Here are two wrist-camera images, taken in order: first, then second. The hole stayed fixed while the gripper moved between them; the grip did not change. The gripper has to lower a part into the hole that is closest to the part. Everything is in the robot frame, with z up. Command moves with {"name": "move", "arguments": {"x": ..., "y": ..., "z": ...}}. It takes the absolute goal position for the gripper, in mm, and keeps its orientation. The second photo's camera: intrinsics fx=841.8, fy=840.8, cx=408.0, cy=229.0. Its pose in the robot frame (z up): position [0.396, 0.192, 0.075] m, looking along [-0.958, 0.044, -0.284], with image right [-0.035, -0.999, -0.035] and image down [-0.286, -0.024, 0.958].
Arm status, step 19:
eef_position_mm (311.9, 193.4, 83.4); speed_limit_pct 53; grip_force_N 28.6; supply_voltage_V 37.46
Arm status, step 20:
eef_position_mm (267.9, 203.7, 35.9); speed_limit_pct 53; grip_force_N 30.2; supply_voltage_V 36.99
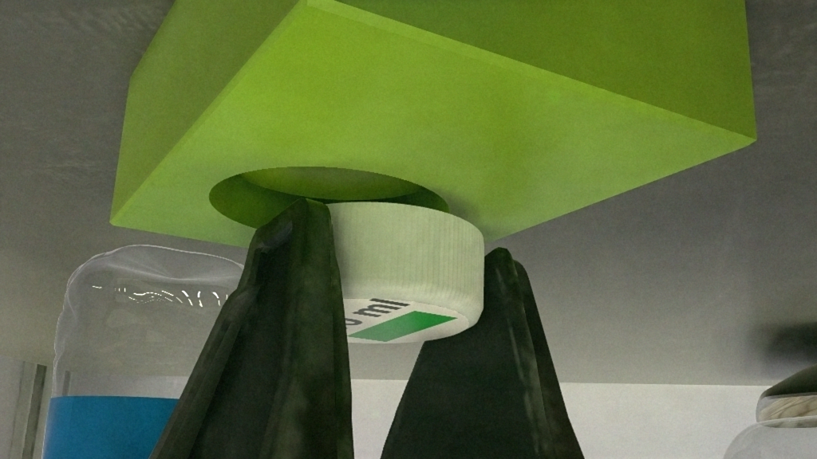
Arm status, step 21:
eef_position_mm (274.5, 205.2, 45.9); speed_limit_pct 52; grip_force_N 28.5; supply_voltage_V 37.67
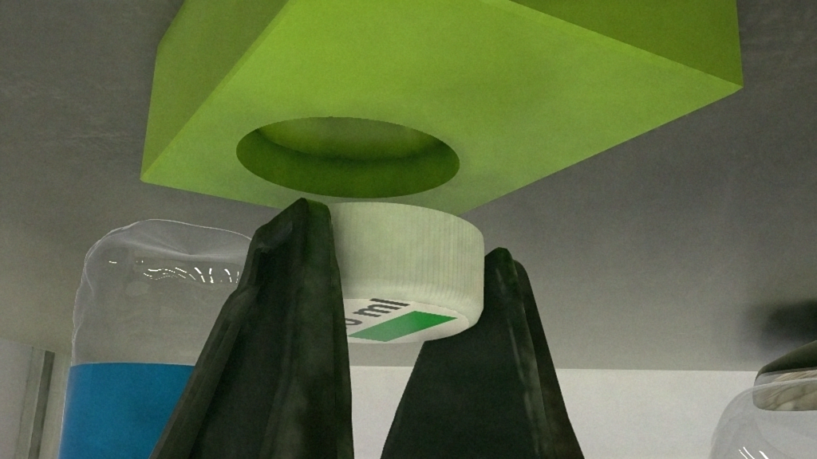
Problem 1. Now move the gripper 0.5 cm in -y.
{"name": "move", "arguments": {"x": 274.5, "y": 200.2, "z": 45.9}}

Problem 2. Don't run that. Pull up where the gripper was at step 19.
(311.9, 193.4, 83.4)
